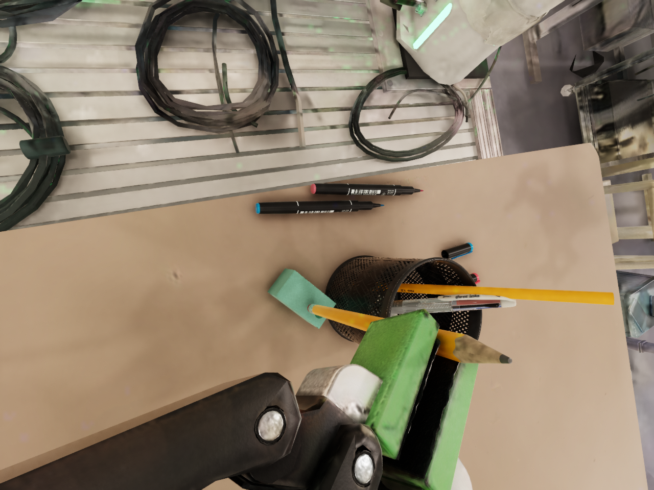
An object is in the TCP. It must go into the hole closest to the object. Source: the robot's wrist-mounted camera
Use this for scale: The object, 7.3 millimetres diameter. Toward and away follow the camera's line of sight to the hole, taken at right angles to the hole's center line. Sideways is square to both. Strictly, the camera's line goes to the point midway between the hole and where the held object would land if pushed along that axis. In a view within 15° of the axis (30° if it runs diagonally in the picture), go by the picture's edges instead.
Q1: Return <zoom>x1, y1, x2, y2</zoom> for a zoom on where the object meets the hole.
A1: <zoom>270, 260, 370, 360</zoom>
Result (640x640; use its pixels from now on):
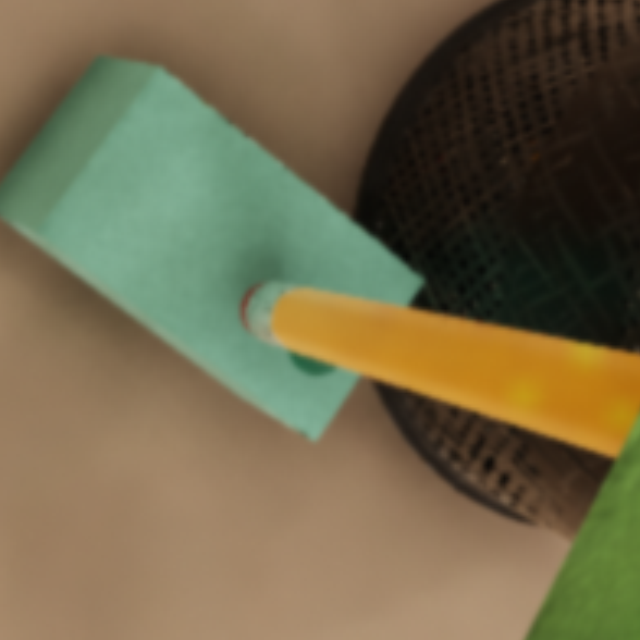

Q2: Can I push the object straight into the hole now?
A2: Not yet. Tilt the object's back end 3° down in the image and 9° away from the camera, pivoting on its leading end. Shift the object 0.7 mm down in the image and 9.4 mm away from the camera. Then push it straight in.

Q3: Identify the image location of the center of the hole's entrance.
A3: (319, 342)

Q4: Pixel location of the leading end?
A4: (265, 310)

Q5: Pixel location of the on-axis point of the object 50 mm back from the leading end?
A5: (387, 342)

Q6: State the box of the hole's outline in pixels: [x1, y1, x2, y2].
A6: [288, 308, 349, 376]

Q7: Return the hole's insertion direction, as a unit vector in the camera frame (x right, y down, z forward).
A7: [-0.40, 0.02, 0.91]

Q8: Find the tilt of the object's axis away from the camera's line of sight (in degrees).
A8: 14°

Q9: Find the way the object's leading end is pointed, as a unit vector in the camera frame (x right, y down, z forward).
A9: [-0.29, 0.13, 0.95]

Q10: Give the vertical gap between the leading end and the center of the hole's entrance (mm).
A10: 2.1 mm

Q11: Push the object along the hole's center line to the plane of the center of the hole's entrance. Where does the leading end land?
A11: (259, 307)
